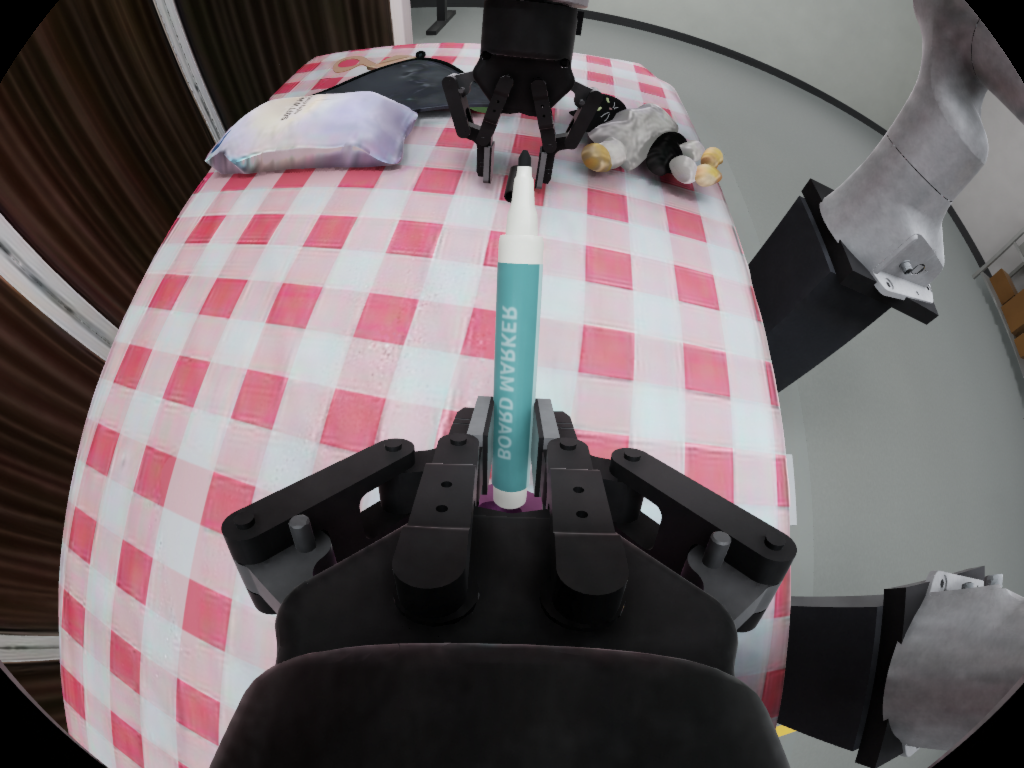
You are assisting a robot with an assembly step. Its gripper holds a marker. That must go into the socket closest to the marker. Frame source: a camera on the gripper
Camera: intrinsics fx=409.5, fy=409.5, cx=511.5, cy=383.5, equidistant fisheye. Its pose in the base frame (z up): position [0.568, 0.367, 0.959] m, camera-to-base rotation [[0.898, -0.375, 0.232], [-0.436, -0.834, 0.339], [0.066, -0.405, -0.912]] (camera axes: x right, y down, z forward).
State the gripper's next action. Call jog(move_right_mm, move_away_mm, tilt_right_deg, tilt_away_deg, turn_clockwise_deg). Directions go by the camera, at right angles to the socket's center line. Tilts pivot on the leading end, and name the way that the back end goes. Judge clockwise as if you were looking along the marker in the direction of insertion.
jog(-3.4, -2.8, 4, 14, 0)

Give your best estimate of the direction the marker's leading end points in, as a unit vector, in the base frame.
[-0.31, -0.66, -0.69]

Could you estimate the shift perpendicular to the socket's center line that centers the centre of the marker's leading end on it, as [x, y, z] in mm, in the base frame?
[-3.7, 0.7, 2.3]

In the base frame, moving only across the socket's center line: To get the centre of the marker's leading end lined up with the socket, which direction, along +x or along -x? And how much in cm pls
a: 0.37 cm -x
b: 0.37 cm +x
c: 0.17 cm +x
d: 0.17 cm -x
a

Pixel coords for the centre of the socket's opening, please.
x=500, y=509

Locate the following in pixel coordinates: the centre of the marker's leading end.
x=509, y=500

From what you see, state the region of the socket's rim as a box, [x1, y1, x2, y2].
[478, 501, 522, 518]

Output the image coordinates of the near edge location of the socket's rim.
x=499, y=518

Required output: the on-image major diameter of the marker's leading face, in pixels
33 px

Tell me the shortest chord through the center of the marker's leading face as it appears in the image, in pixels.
19 px

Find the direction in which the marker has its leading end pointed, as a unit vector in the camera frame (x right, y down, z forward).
[-0.04, 0.94, 0.33]

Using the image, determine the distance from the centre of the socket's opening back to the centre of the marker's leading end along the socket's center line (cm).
0.34 cm

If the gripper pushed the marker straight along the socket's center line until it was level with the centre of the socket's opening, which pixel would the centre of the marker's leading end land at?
x=508, y=508
